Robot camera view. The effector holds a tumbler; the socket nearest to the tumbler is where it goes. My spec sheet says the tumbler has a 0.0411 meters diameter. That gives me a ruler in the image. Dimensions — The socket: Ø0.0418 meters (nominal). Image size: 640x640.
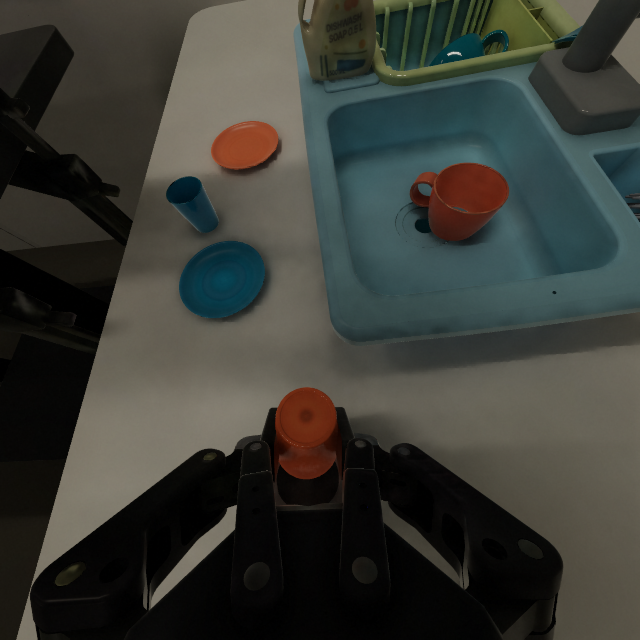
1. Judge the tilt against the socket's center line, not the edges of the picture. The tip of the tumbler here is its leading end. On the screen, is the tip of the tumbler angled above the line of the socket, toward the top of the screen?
Yes
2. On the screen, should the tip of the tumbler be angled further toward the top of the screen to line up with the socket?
No
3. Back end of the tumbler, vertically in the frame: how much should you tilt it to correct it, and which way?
2°, up
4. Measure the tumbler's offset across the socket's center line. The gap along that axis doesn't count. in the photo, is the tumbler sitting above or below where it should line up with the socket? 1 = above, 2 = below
1
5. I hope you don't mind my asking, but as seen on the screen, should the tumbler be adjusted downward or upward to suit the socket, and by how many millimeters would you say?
Downward, 15.4 mm
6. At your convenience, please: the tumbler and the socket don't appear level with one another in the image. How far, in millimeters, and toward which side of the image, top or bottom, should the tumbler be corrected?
Toward the bottom, 15.4 mm
